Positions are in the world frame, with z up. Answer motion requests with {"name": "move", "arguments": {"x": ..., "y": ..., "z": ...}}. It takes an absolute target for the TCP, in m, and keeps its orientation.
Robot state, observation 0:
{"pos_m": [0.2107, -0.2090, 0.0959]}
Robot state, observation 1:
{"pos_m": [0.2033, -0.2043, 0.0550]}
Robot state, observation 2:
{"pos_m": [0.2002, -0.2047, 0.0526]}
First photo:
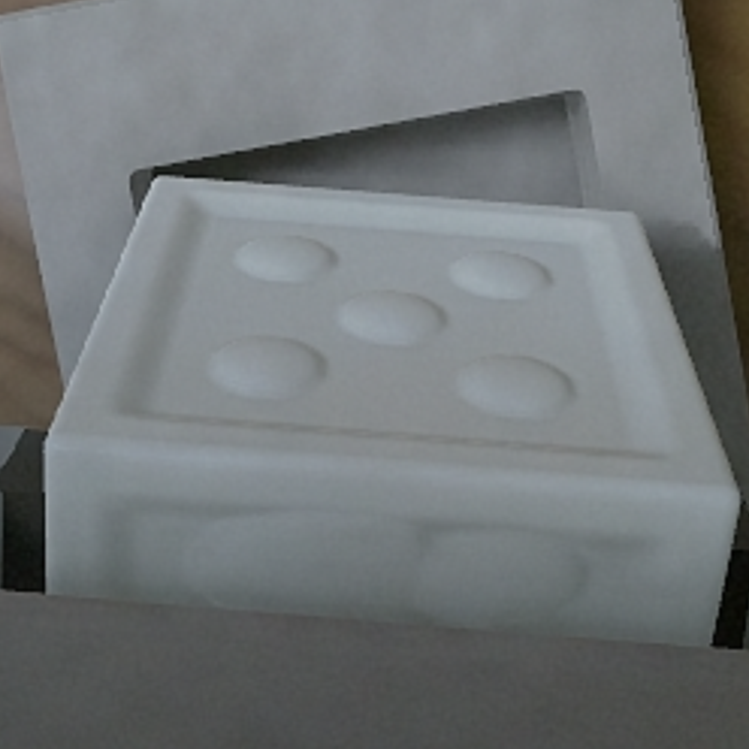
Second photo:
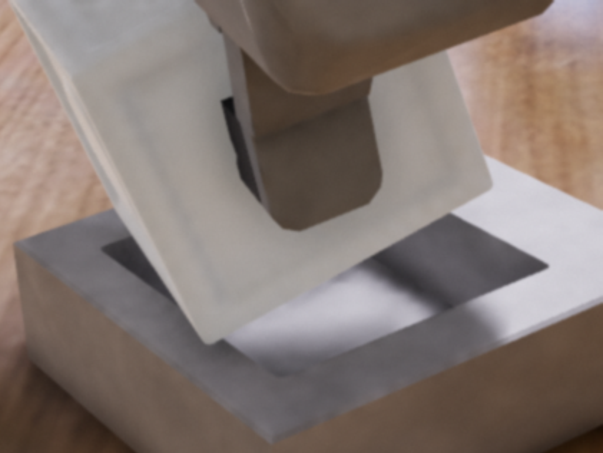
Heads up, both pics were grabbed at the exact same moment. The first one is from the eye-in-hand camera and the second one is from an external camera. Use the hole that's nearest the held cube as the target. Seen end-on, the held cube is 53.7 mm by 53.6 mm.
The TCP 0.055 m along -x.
{"name": "move", "arguments": {"x": 0.1452, "y": -0.2047, "z": 0.0526}}

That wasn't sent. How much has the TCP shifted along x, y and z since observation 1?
[-0.0031, -0.0004, -0.0024]
